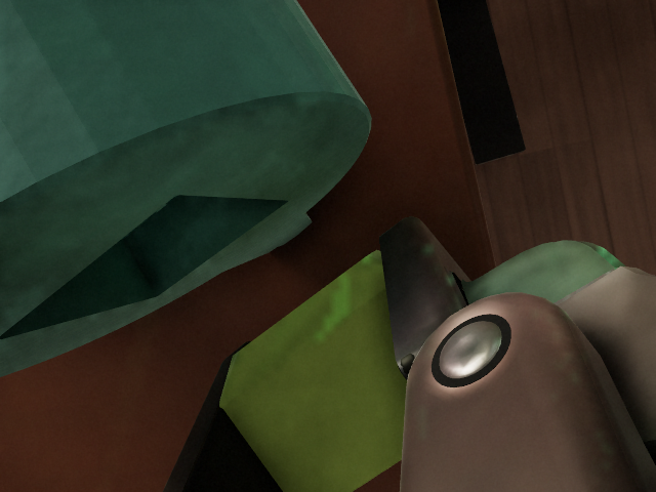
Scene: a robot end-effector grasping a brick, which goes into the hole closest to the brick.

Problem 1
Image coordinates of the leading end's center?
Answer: [311, 298]
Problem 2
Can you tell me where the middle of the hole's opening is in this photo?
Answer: [164, 260]
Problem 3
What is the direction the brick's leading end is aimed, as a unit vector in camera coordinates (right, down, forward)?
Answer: [-0.59, -0.80, 0.07]
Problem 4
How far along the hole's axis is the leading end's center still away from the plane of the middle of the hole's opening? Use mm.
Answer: 17.7 mm
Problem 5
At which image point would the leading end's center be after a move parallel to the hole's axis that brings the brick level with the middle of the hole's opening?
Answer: [255, 208]
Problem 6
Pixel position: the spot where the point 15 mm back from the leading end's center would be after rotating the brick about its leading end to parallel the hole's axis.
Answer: [359, 376]
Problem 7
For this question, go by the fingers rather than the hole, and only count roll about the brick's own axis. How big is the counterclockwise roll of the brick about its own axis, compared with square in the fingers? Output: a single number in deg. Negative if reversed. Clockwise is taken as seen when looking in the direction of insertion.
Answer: -7
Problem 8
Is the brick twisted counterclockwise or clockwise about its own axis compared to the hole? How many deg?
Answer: 7° clockwise
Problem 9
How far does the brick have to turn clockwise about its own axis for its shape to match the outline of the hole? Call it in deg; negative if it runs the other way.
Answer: -7
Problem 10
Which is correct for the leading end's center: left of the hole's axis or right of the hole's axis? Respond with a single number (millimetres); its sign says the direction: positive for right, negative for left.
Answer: 17.1
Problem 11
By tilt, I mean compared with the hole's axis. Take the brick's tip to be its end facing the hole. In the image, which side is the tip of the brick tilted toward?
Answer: Left
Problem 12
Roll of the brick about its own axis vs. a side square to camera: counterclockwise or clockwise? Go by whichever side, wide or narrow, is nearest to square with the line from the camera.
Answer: Counterclockwise
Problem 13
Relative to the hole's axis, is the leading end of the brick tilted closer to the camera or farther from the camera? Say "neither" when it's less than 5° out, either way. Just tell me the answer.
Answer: neither
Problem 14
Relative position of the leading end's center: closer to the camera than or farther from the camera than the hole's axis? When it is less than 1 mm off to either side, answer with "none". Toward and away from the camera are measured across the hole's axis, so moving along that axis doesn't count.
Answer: none
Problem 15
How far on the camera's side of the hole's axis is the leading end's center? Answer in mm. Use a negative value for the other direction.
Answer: -0.2
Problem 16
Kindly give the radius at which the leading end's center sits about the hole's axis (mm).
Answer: 17.1
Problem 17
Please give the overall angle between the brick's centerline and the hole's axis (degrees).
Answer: 5
